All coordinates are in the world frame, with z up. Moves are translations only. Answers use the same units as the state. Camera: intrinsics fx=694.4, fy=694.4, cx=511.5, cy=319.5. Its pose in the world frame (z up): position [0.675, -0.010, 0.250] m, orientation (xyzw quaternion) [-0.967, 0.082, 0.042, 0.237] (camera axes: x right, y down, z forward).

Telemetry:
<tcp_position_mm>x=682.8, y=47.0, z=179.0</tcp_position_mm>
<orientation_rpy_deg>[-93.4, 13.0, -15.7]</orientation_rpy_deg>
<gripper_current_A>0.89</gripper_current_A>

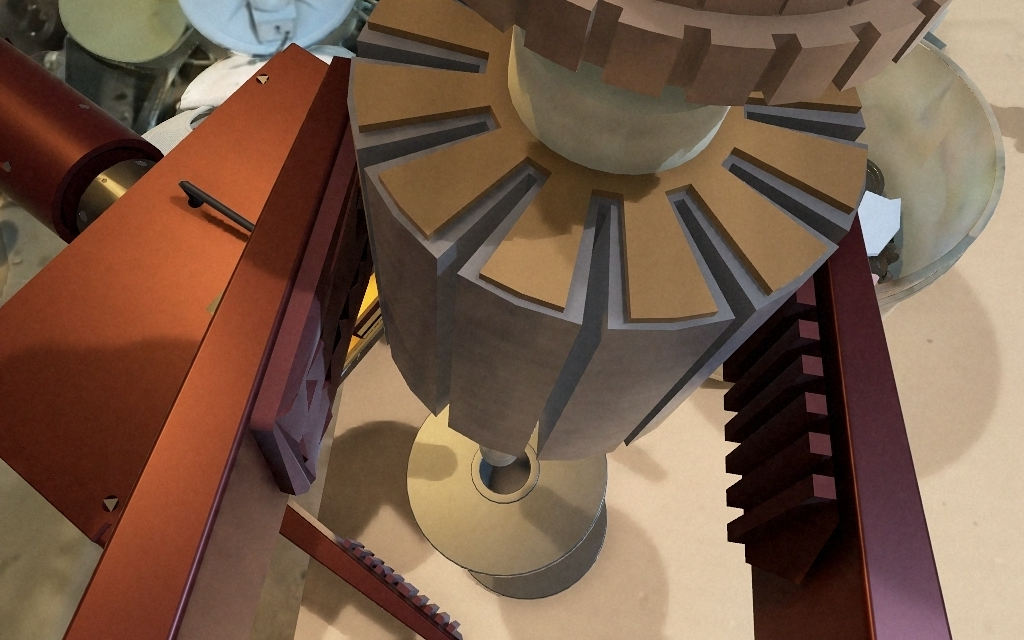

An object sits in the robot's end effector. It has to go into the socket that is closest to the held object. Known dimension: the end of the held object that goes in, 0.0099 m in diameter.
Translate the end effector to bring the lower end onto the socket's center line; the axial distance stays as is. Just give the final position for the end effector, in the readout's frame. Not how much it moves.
x=681.4, y=47.8, z=179.0
